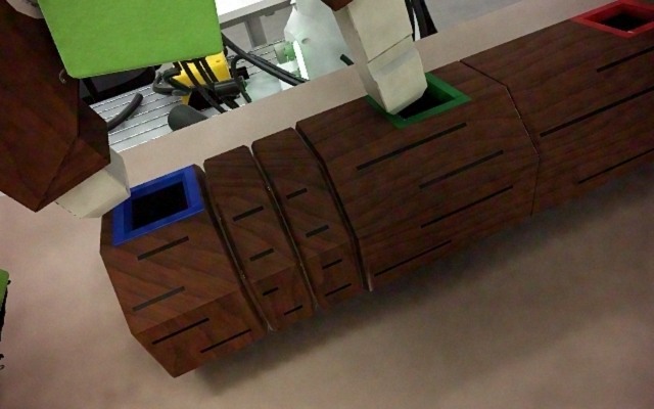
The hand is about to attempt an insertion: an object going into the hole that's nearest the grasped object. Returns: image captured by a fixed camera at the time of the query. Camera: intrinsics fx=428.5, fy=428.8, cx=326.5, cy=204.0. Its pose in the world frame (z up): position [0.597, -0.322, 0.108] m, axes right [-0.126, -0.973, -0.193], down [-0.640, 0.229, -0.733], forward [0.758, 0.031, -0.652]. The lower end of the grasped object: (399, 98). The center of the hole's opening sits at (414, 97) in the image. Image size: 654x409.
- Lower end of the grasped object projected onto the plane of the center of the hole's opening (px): (399, 103)

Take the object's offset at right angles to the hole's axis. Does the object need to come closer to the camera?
No.
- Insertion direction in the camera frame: [0.19, 0.73, 0.65]

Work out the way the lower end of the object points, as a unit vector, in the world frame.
[0.16, -0.22, -0.96]

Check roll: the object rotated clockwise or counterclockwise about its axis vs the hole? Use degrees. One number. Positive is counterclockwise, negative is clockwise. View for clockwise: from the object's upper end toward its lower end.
1
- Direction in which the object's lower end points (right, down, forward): [0.38, 0.56, 0.74]
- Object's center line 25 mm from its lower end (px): (369, 14)

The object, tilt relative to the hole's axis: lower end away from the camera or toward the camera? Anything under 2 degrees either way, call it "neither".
Away

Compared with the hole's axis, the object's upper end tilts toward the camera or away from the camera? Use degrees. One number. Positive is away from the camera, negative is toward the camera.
-12

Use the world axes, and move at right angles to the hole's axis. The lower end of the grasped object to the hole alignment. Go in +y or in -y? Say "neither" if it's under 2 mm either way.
-y

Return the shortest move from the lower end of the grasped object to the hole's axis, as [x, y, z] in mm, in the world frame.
[1.3, -4.4, 0.0]
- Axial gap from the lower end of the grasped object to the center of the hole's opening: 2 mm
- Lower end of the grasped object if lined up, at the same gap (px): (414, 92)

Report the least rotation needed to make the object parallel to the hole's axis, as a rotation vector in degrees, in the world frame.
[13, 9, 0]

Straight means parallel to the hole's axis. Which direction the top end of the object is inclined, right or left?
It is inclined to the left.

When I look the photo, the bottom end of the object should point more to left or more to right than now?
left
